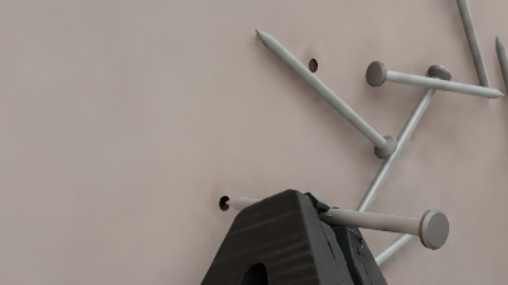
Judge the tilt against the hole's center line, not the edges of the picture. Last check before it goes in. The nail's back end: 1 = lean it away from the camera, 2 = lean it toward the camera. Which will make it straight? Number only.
1

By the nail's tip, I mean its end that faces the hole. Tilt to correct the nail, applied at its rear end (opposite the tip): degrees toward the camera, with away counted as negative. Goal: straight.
-5°

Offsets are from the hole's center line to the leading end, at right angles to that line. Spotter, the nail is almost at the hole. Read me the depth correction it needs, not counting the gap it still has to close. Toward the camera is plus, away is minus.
-6.4 mm

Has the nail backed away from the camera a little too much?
No
